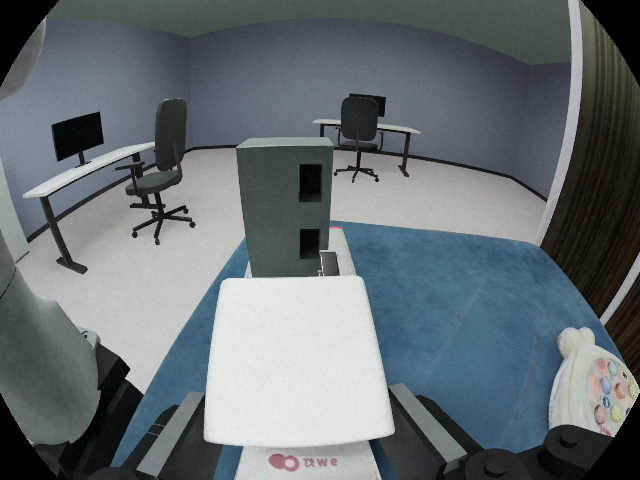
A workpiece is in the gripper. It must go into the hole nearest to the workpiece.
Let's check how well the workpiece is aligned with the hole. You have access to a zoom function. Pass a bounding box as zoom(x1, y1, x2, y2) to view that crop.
zoom(220, 140, 510, 430)
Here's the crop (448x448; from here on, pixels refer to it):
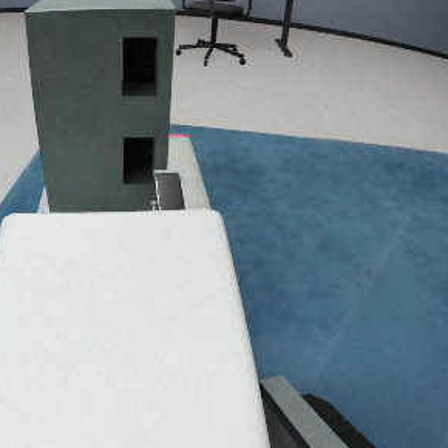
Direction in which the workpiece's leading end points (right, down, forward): [-0.09, -0.71, 0.70]

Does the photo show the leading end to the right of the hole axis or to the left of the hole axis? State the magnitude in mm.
Right, 6.9 mm

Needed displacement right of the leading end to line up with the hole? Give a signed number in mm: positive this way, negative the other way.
-6.9

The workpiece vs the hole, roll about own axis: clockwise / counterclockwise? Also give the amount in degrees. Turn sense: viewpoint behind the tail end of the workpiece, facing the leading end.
Clockwise, 1 degree
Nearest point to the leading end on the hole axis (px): [140, 211]

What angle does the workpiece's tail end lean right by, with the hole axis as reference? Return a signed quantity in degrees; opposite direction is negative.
1
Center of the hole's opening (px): [138, 161]
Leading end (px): [163, 186]
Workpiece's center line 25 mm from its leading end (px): [174, 269]

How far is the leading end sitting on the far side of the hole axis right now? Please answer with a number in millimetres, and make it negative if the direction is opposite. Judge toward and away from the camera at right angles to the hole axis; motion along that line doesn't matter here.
-8.1

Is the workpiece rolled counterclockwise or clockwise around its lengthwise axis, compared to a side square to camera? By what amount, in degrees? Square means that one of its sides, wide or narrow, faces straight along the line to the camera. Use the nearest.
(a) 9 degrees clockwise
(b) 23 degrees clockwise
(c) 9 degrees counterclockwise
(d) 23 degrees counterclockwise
a

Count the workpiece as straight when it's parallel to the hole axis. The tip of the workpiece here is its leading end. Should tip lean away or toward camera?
away
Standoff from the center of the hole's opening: 26.1 mm
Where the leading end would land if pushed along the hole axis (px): [157, 139]
